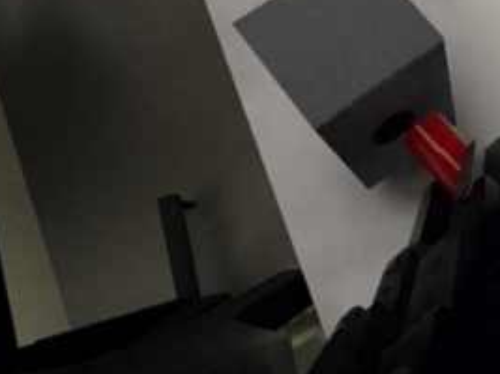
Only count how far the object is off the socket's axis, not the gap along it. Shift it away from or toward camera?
Toward

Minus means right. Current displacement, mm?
-7.3 mm

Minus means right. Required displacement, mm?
7.3 mm

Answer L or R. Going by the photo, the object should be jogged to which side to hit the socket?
L
